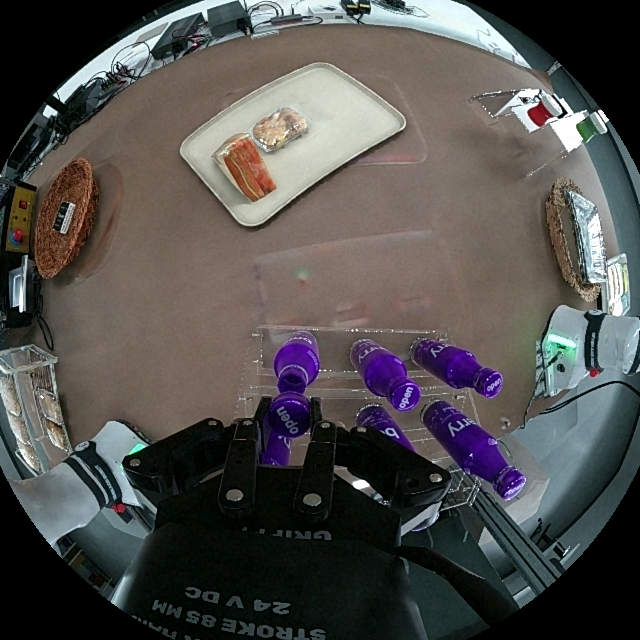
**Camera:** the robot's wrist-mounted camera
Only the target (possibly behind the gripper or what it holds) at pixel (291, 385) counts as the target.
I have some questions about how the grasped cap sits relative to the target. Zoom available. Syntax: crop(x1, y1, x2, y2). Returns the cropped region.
crop(250, 370, 350, 470)
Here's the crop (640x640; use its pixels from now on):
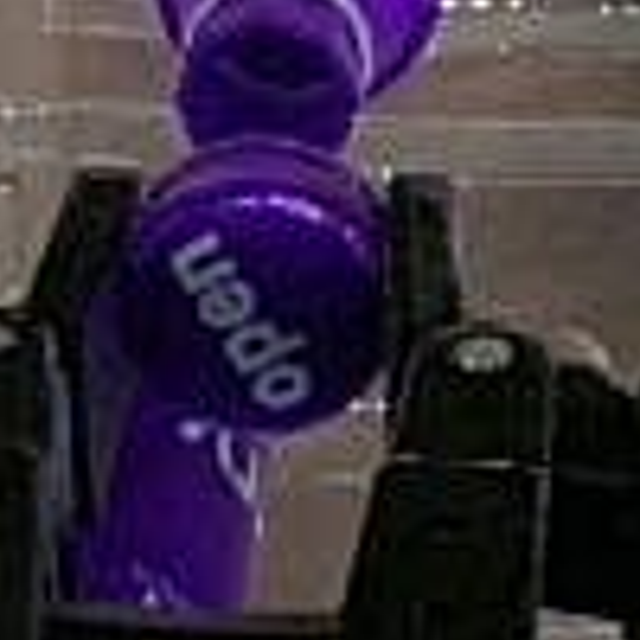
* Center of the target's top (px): [266, 102]
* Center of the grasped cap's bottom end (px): [264, 263]
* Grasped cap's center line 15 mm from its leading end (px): [254, 310]
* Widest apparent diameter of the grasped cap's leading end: 269 px
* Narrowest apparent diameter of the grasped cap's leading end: 246 px
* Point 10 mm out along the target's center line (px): [259, 129]
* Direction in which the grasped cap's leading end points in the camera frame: [-0.04, 0.05, 1.00]
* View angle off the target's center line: 21°
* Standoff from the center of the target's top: 32 mm
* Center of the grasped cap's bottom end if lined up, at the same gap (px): [242, 202]
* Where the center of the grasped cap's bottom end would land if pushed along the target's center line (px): [285, 155]
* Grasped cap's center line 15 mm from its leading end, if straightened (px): [252, 326]
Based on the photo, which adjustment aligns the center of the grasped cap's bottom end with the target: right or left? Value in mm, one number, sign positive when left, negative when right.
4
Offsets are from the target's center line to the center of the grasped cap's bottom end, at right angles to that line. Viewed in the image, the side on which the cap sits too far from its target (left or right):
Right
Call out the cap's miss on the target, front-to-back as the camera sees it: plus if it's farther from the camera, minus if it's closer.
+7 mm
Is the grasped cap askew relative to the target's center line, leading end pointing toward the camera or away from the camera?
Away
